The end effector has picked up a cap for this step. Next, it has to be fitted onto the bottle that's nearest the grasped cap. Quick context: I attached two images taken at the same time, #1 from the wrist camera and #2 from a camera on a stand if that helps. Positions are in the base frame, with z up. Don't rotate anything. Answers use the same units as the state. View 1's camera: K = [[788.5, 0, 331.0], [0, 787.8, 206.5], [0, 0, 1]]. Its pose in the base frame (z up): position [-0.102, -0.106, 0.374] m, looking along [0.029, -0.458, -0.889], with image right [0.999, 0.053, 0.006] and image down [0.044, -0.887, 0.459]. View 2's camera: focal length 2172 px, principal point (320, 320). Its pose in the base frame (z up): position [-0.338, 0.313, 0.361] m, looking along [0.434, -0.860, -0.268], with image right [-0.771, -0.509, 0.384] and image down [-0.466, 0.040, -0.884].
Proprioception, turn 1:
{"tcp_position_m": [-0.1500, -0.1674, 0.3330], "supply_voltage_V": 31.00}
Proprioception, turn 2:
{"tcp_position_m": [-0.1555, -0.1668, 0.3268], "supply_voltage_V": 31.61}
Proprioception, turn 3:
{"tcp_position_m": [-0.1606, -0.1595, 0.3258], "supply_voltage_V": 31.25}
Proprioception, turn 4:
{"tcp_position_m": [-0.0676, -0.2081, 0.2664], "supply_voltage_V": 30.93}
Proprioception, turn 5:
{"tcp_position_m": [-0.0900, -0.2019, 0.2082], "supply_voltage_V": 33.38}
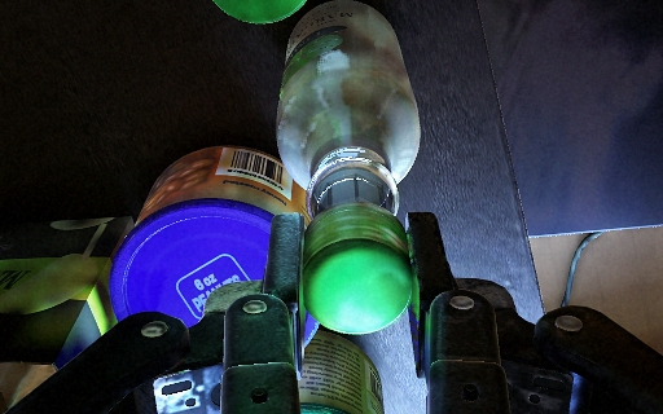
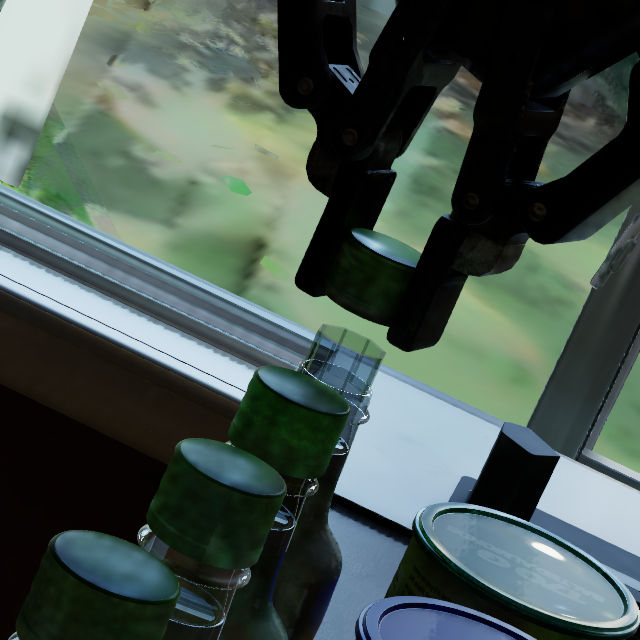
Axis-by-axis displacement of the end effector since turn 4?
[-0.0224, 0.0062, -0.0582]
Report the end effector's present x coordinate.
-0.0900
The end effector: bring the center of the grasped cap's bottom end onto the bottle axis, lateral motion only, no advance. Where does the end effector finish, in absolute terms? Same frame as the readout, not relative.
[-0.0896, -0.2039, 0.2082]
